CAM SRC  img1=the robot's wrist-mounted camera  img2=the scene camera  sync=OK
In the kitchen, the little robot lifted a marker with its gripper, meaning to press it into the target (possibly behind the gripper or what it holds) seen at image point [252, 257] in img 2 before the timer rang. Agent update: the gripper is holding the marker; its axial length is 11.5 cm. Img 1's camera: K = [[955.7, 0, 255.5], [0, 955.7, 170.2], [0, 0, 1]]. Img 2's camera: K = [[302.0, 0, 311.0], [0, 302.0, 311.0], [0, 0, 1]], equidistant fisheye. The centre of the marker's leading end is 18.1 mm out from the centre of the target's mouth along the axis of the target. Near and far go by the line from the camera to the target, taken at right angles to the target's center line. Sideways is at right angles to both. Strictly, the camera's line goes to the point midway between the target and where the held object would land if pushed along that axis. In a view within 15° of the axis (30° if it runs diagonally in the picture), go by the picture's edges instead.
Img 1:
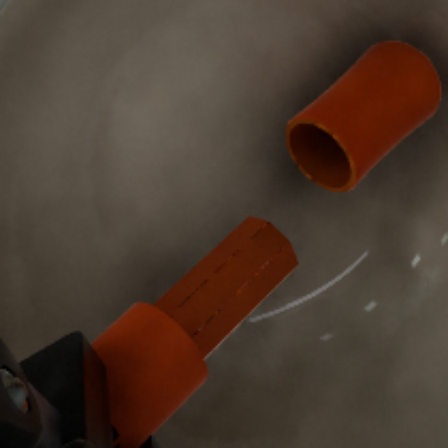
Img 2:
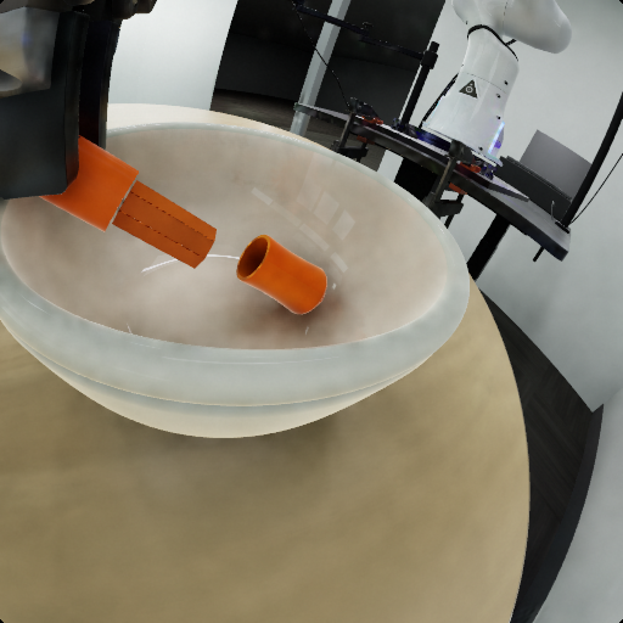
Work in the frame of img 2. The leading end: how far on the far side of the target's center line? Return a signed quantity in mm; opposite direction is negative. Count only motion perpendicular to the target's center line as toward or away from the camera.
-6
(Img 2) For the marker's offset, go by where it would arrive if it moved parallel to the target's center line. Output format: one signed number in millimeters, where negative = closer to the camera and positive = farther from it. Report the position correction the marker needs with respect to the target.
6
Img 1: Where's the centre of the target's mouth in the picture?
(319, 155)
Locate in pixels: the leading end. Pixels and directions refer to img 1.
(270, 244)
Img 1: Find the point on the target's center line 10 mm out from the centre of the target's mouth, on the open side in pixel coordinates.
(286, 186)
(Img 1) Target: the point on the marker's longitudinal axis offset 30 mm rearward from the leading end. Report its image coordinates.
(157, 353)
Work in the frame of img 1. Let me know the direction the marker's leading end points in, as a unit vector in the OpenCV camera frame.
[0.64, -0.57, 0.51]
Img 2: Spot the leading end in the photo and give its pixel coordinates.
(203, 247)
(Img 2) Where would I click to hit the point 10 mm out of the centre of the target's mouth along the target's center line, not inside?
(228, 242)
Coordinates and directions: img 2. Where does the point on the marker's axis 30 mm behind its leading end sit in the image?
(112, 195)
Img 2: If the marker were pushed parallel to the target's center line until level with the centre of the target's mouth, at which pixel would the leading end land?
(251, 275)
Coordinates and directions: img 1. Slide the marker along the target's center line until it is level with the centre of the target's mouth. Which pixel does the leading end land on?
(329, 188)
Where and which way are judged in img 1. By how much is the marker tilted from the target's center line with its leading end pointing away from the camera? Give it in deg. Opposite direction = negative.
0
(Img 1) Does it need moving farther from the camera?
No.
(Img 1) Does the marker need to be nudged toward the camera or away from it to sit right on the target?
Toward it
